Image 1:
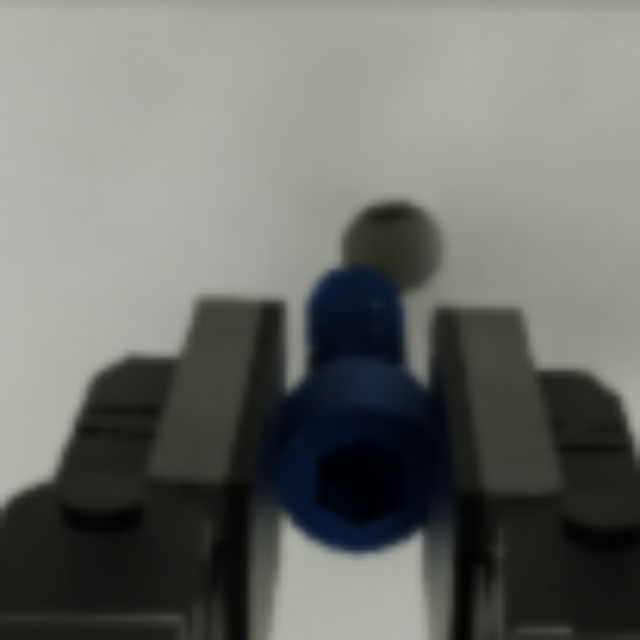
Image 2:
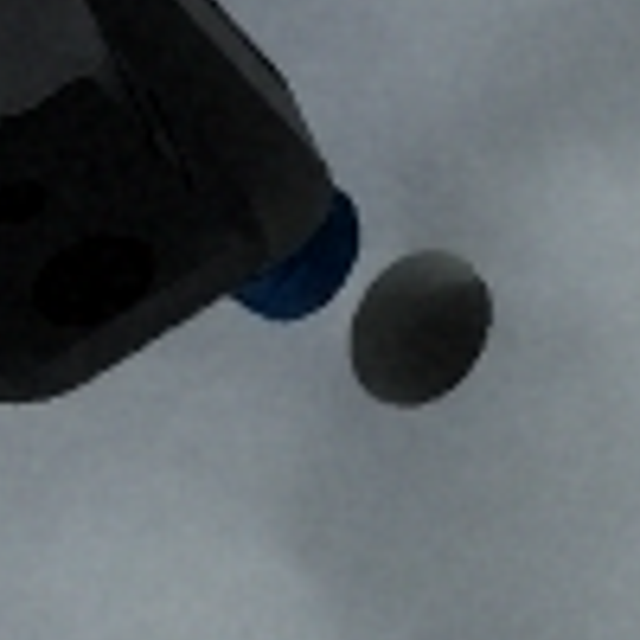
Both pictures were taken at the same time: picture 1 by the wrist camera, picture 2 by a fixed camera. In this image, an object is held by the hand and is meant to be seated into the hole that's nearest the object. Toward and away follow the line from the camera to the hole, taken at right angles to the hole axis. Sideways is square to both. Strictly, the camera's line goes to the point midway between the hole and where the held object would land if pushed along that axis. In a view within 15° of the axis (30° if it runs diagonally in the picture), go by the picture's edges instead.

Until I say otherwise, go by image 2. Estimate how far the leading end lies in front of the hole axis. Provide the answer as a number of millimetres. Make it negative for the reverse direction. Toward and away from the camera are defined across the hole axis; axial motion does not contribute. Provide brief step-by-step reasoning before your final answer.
Image 2: leading end at (301, 254), hole at (418, 327)
Image 1: leading end at (354, 305), hole at (393, 249)
Let g be the gap along the axis, d the offset away from image 2's camera, and s the offset downward in image 2
s ≈ -0.1 mm
In image 2 it looks 7.6 mm out along the axis: 0.62 g + 0.78 d = 7.6
In image 1 it looks -4.1 mm across the axis (right is positive): -0.97 d + 0.25 s = -4.1
Solving: g = 7.0 mm, d = 4.2 mm
Final answer: -4.2
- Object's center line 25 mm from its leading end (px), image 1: (359, 456)
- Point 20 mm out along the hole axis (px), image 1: (414, 366)
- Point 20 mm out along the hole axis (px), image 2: (216, 206)
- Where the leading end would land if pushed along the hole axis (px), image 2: (369, 294)
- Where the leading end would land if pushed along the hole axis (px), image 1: (349, 267)
